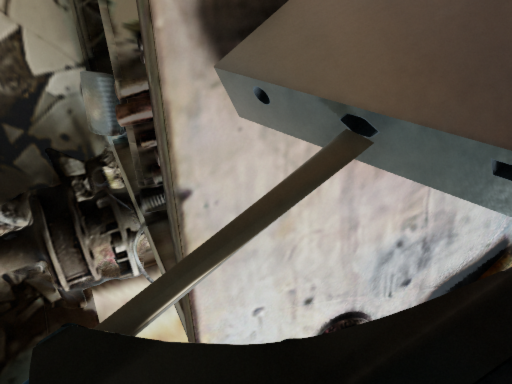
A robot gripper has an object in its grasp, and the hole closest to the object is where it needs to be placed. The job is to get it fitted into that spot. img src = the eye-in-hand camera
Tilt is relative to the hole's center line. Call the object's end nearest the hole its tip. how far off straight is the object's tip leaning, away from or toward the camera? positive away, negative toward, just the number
-4°
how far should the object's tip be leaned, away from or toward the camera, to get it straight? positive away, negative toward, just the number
+4°
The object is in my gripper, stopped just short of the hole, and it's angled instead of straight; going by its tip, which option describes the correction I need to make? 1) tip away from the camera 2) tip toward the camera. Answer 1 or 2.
1
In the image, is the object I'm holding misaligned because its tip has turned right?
Yes
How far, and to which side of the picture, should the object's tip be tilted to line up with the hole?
7° to the left
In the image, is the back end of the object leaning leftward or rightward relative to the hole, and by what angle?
Leftward, 7°
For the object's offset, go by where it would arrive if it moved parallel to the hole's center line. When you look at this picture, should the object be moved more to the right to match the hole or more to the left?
left
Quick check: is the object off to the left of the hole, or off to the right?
It's off to the right.
